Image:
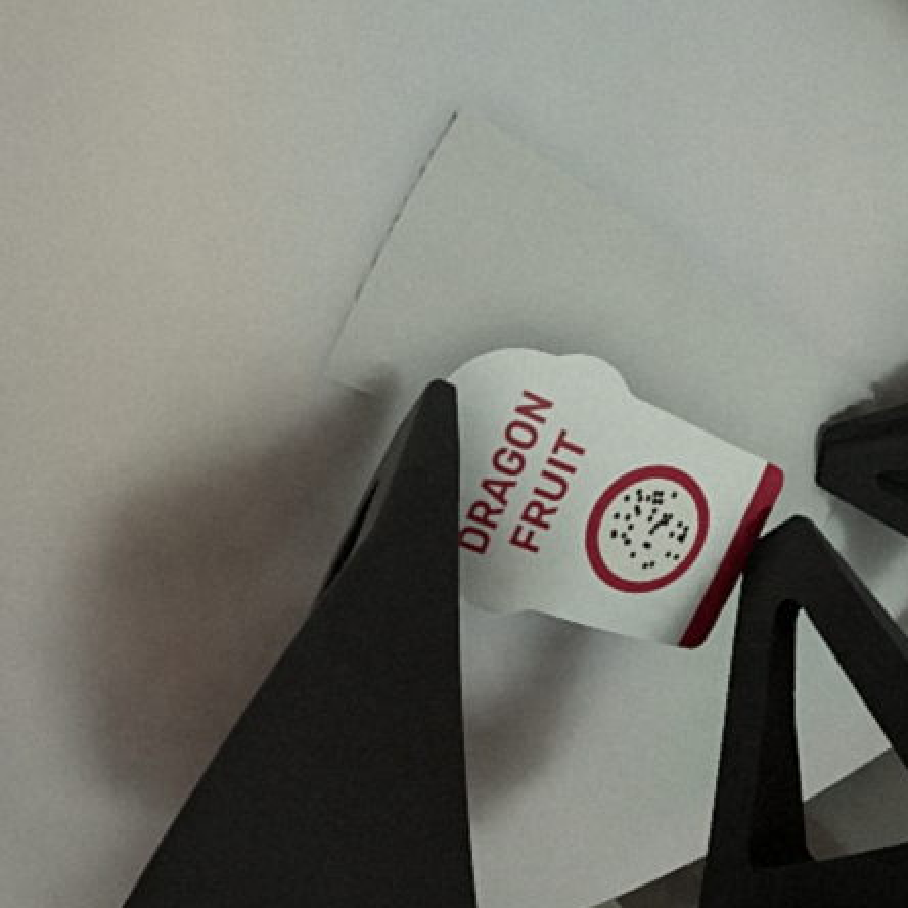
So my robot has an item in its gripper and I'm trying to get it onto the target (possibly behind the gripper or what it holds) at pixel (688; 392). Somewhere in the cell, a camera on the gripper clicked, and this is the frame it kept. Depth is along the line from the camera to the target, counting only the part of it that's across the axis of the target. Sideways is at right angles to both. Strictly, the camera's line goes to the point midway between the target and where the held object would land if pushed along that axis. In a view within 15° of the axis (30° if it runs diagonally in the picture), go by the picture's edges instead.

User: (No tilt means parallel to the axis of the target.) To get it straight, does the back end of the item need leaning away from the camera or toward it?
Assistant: Away from the camera
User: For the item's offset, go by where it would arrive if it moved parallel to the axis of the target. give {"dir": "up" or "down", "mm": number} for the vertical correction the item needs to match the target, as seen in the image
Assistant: {"dir": "up", "mm": 27}
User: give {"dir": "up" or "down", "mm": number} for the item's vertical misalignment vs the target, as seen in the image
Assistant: {"dir": "down", "mm": 27}
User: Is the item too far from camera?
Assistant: No
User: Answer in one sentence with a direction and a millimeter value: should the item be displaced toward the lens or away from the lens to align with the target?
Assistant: It should be displaced 20 mm away from the lens.
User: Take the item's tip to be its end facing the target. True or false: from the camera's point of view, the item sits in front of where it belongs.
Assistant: True
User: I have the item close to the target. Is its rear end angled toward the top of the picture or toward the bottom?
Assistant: Top
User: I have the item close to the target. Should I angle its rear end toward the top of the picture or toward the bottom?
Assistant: Bottom
